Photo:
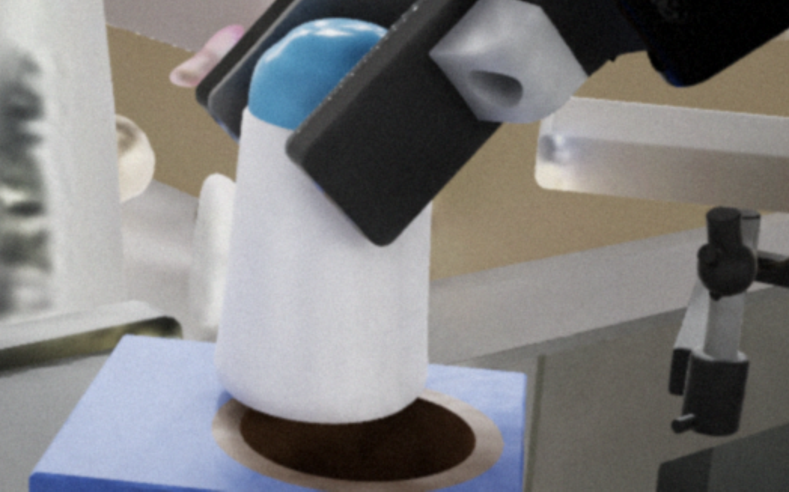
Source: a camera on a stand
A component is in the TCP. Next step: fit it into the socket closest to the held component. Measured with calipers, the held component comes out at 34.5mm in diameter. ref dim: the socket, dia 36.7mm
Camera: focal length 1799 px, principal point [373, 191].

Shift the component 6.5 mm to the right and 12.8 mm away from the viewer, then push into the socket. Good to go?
Not yet. That move goes the wrong way. Shift the component 6.5 mm to the right and 12.8 mm toward the viewer. Then push it straight in.
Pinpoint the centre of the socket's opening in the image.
[357, 431]
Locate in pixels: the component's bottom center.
[319, 385]
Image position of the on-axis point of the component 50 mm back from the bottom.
[341, 86]
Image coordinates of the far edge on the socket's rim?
[359, 387]
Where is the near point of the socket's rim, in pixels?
[355, 481]
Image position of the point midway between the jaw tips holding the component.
[280, 171]
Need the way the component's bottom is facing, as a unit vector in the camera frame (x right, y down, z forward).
[-0.08, 0.95, 0.29]
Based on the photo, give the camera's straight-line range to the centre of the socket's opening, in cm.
28.2 cm
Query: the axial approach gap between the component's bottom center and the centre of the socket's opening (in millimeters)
2.0 mm
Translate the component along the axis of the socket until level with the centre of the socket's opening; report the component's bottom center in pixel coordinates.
[318, 397]
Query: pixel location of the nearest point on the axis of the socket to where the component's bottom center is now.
[358, 419]
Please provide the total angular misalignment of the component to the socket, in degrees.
1 degree
